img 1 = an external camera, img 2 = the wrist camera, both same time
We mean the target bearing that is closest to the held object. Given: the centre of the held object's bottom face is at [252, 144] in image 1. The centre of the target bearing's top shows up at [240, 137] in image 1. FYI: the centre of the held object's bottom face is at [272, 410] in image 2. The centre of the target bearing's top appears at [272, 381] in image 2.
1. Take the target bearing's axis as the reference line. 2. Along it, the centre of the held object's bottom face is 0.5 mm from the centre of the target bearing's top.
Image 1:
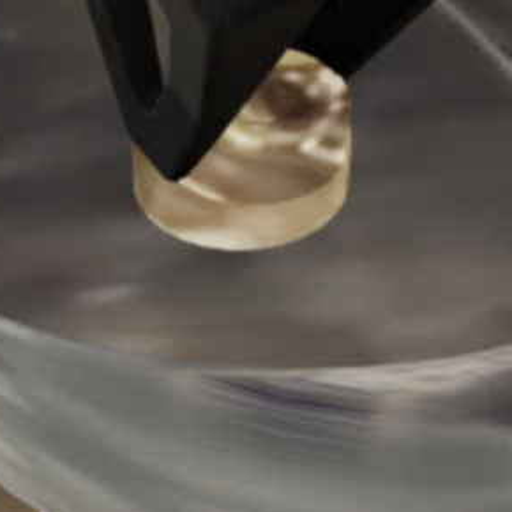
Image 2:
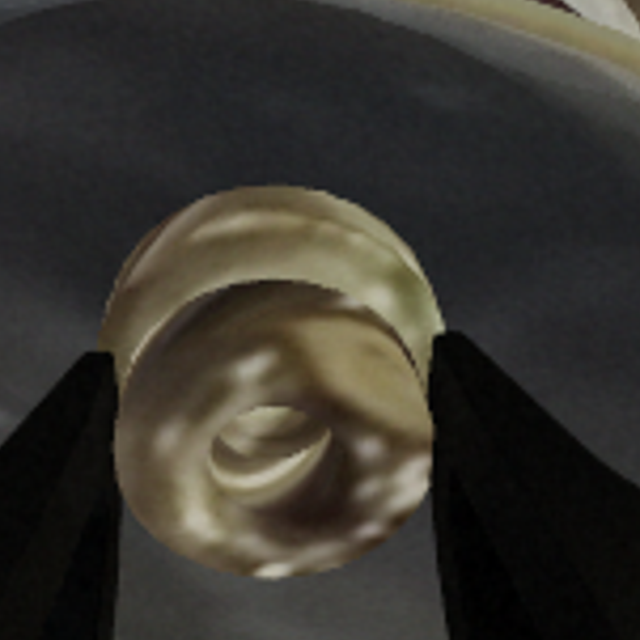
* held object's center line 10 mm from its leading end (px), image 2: [274, 461]
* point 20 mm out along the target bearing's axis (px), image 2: [275, 486]
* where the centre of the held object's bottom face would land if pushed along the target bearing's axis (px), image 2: [272, 408]
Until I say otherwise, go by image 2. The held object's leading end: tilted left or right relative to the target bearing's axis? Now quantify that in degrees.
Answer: 0°
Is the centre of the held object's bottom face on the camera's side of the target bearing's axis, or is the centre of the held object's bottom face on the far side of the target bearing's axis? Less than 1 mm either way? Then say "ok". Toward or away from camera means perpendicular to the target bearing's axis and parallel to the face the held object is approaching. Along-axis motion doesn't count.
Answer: far side
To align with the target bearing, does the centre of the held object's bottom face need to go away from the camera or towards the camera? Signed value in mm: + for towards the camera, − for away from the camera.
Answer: 3.7
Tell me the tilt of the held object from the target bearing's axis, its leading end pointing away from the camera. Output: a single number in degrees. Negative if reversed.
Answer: -1
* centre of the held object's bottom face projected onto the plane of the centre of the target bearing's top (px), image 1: [252, 146]
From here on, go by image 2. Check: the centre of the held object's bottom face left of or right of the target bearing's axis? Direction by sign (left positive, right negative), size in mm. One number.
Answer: 0.1
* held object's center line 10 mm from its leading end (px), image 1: [253, 99]
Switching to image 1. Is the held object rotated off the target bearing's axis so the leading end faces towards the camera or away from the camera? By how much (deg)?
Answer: 0°
